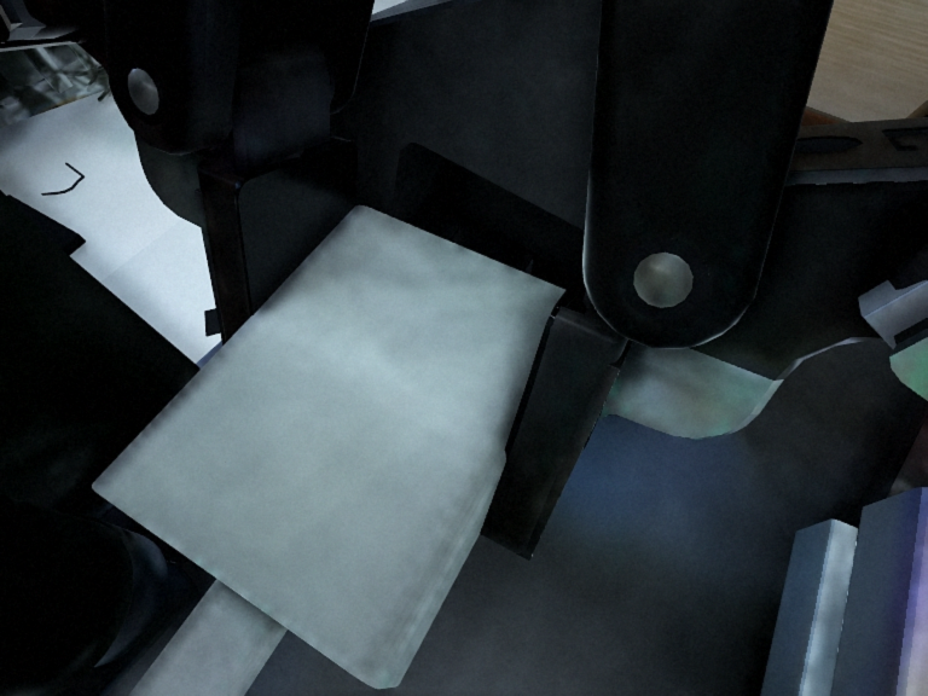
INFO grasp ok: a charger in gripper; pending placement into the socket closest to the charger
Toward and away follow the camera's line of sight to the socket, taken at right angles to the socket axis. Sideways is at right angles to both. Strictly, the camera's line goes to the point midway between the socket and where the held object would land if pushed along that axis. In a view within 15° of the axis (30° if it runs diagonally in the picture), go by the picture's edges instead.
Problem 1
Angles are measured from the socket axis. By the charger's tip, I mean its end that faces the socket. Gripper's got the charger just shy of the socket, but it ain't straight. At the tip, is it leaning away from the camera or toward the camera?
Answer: Toward
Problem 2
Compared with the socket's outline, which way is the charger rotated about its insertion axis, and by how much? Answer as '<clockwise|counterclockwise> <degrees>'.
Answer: counterclockwise 8
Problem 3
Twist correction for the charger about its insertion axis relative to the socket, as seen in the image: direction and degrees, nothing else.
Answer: clockwise 8°
